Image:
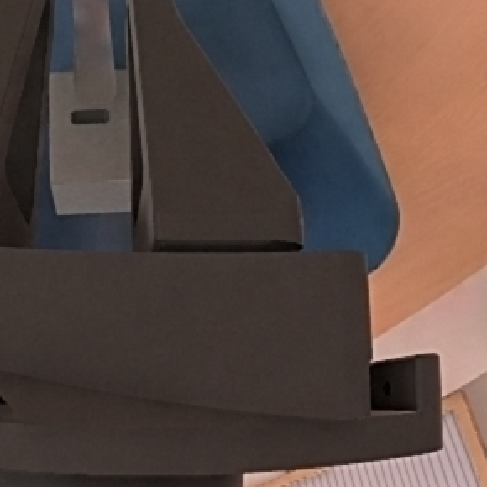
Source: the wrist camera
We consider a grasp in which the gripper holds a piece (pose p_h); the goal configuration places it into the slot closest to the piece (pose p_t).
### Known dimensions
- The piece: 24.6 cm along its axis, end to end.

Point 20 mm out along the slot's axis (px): (89, 93)
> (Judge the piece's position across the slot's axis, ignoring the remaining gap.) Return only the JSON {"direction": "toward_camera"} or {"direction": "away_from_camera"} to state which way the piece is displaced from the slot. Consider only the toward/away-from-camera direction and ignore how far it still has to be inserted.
{"direction": "toward_camera"}
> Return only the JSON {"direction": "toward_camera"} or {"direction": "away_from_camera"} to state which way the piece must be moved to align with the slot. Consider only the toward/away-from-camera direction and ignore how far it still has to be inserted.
{"direction": "away_from_camera"}
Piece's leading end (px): (95, 101)
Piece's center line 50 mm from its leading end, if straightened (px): (94, 27)
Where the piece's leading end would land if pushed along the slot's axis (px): (95, 120)
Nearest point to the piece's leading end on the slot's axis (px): (89, 97)
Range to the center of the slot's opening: 26.0 cm
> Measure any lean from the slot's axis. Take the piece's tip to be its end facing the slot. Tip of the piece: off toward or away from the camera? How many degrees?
Away, 12°
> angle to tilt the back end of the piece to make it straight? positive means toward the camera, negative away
-12°
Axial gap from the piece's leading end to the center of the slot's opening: 17 mm
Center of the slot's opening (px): (90, 116)
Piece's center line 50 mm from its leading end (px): (93, 59)
